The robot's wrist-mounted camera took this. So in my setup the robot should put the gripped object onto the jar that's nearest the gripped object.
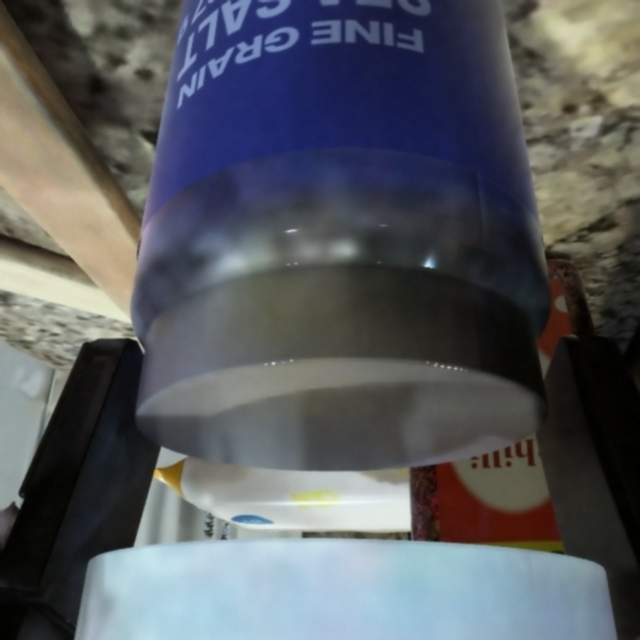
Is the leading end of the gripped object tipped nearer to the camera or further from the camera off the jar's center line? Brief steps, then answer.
If it were straight, the gripped object would be seen about 88° from end-on
It's seen about 85° from end-on
Its tail end leans 88 - 85 = 3° nearer to the camera, so its leading end points further from the camera
Answer: further
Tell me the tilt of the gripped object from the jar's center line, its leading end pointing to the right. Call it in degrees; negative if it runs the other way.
+1
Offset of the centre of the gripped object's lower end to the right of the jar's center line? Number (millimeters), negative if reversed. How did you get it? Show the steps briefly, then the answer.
Leading end at [341, 571], jar at [339, 436]
Gap along the axis ≈ 18.1 mm
Pushed straight on, it lands at [339, 440]
Its miss has a component of 0.1 px to the right
Scale that way ≈ 6.68 px/mm
Offset = 0.1 / 6.68 = 0.0 mm
Answer: 0.0
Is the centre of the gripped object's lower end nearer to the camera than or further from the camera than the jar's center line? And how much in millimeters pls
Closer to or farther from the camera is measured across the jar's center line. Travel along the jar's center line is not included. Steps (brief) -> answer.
Leading end at [341, 571], jar at [339, 436]
Gap along the axis ≈ 18.1 mm
Pushed straight on, it lands at [339, 440]
Its miss has a component of 4.8 px further from the camera
Scale that way ≈ 1.65 px/mm
Offset = 4.8 / 1.65 = 2.9 mm
Answer: 2.9 mm further
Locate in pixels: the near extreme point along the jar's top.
[338, 362]
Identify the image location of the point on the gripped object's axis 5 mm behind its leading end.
[341, 612]
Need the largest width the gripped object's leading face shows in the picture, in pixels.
514
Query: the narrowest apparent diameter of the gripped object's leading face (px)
51
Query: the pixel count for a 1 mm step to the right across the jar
6.8
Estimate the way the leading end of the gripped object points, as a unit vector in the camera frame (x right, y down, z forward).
[0.02, -0.87, 0.49]
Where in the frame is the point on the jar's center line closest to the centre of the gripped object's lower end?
[341, 570]
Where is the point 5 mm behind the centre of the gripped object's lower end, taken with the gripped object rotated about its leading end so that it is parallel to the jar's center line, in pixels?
[342, 612]
